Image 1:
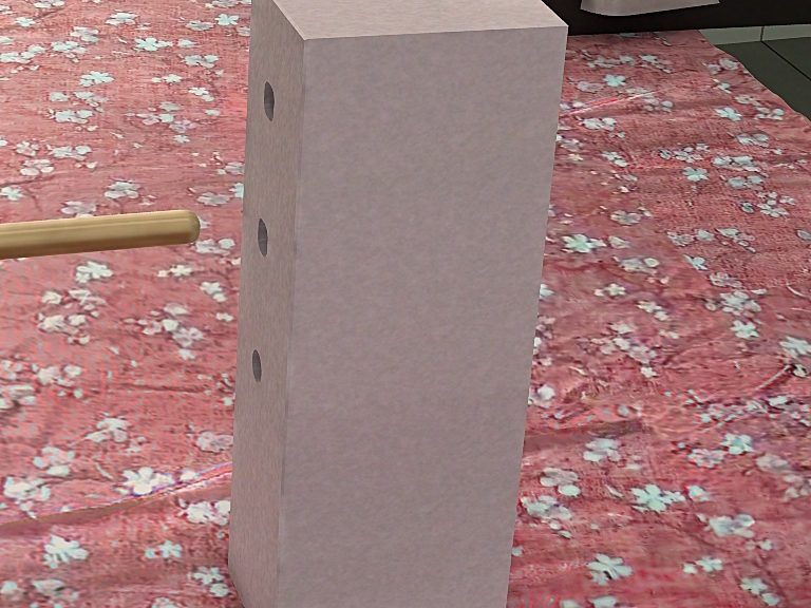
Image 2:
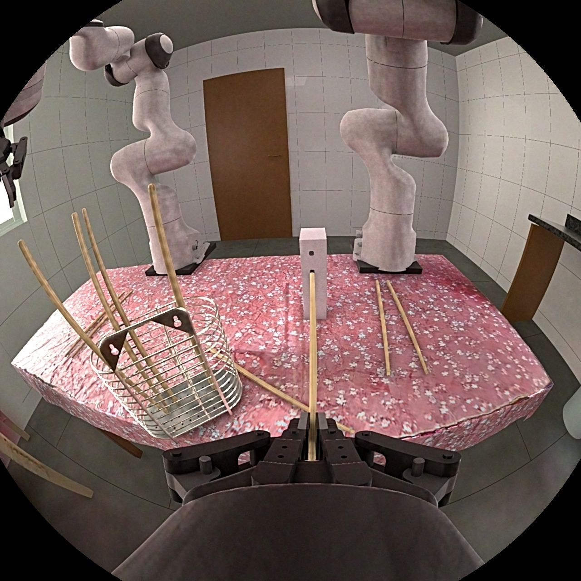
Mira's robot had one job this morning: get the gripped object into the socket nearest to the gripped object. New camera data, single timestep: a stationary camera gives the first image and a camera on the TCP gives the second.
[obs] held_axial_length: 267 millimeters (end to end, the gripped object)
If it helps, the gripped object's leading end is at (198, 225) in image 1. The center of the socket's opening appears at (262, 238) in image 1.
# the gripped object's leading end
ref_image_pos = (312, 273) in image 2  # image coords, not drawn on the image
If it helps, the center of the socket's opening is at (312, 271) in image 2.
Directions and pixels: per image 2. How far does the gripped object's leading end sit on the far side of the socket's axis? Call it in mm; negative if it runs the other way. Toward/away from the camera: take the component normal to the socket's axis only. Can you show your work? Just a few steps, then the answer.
Image 2: leading end at (312, 273), socket at (312, 271)
Image 1: leading end at (198, 225), socket at (262, 238)
Let g be the gap along the axis, d the offset away from image 2's camera, and s the offset to the right in image 2
s ≈ 0.0 mm
In image 2 it looks 3.1 mm out along the axis: 0.47 g + 0.88 d = 3.1
In image 1 it looks 13.5 mm out along the axis: 0.97 g + 0.12 d - 0.22 s = 13.5
Solving: g = 14.4 mm, d = -4.2 mm
=> -4.2
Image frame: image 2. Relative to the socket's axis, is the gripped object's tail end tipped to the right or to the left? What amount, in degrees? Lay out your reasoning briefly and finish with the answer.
Leading end at (312, 273)
50 mm back along its center line: (312, 291)
If it were straight, that would be at (311, 291)
The difference has a component of 0.7 px to the right
At about 0.74 px/mm, that's 0.7 / 0.74 = 0.9 mm
Its tail end leans asin(0.9 / 50) = 1° that way, so its leading end points to the left
=> Right, 1°
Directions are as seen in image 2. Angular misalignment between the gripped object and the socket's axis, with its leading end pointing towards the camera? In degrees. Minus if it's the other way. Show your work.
Leading end at (312, 273)
50 mm back along its center line: (312, 291)
If it were straight, that would be at (311, 291)
The difference has a component of 0.1 px nearer to the camera
At about 0.62 px/mm, that's 0.1 / 0.62 = 0.2 mm
Its tail end leans asin(0.2 / 50) = 0° that way
=> 0
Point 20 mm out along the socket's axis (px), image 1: (173, 244)
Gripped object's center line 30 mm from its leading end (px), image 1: (61, 236)
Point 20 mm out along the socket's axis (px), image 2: (312, 277)
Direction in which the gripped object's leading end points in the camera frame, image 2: [0.07, -0.54, 0.84]
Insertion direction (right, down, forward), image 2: [0.09, -0.54, 0.84]
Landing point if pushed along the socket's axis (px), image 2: (312, 269)
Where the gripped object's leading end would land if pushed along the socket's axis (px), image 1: (263, 220)
